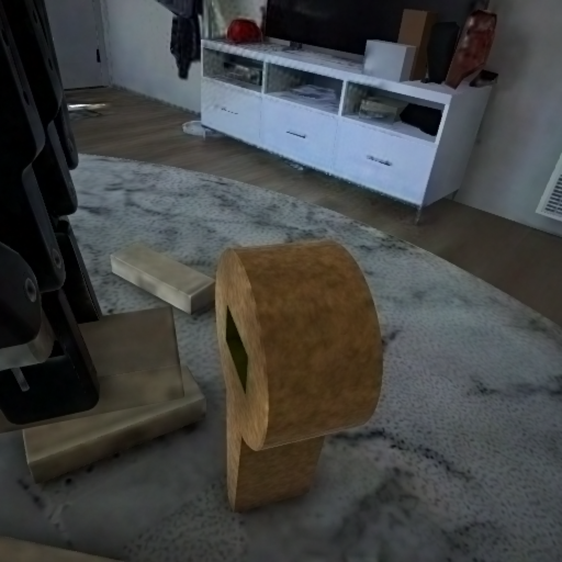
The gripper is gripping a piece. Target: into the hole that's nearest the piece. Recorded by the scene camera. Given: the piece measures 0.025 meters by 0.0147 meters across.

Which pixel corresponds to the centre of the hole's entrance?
(235, 347)
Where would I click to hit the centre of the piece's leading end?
(178, 349)
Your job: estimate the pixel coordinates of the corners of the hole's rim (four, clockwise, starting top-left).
(226, 303), (248, 357), (245, 395), (225, 339)
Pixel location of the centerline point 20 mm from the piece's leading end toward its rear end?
(107, 361)
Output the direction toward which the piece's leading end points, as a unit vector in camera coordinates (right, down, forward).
[0.96, -0.14, 0.24]
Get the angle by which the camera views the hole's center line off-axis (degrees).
78°
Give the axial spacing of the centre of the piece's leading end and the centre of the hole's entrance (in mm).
17.7 mm
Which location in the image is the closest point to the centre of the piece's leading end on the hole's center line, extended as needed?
(178, 356)
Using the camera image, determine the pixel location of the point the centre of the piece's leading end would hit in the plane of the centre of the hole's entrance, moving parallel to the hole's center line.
(236, 340)
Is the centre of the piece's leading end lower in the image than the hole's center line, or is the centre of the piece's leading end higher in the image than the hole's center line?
higher
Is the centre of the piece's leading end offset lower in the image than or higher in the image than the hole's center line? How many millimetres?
higher, 2.0 mm
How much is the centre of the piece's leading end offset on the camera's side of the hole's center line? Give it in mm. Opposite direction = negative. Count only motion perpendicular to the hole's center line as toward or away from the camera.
1.9
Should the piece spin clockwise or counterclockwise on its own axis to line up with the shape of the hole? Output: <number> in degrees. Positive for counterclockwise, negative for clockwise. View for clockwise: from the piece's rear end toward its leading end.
3
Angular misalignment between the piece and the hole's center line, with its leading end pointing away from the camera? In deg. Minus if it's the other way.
-5
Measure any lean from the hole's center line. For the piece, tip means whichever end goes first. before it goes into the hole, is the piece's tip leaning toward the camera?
yes
